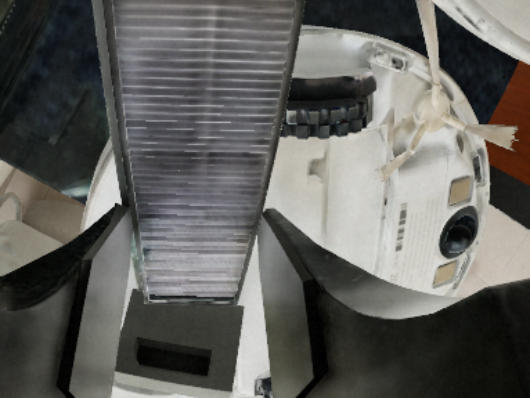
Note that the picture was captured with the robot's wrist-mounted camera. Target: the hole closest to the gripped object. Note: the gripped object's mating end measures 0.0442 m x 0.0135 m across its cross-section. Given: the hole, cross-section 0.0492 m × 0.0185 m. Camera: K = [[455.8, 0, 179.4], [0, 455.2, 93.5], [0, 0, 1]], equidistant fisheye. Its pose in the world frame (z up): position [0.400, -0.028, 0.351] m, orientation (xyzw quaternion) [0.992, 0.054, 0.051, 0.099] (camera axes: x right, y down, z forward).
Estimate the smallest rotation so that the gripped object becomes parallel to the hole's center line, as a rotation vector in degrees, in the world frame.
[1, 0, 1]
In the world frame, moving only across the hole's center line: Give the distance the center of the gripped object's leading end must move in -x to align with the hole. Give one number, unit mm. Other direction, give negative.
9.6
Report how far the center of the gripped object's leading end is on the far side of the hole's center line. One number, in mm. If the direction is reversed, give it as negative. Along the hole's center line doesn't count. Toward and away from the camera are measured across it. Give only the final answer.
2.3
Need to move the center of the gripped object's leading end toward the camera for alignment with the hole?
Yes
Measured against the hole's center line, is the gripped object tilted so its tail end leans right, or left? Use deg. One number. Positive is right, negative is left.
0.7
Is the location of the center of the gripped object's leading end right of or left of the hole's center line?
Right
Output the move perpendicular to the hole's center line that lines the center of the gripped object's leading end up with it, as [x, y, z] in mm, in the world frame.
[-9.6, -2.6, 1.5]
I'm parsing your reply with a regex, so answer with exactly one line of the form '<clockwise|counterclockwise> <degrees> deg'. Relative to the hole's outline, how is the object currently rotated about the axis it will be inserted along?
counterclockwise 8.6 deg
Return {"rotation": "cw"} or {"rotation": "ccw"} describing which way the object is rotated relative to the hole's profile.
{"rotation": "ccw"}
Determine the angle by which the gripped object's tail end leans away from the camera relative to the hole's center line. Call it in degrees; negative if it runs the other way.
1.4
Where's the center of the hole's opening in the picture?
x=171, y=356
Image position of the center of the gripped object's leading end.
x=187, y=293
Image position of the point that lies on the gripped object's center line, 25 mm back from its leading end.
x=187, y=268
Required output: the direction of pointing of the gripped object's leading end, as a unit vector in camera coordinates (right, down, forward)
[0.00, 0.76, 0.65]
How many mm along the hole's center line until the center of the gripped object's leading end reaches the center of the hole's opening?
Can't tell exactly from this far: about 91 to 122 mm. A closer look would help.
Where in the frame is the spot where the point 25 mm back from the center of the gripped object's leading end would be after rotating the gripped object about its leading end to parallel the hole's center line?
x=187, y=269
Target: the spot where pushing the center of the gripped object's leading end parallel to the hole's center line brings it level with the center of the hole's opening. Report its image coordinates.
x=186, y=352
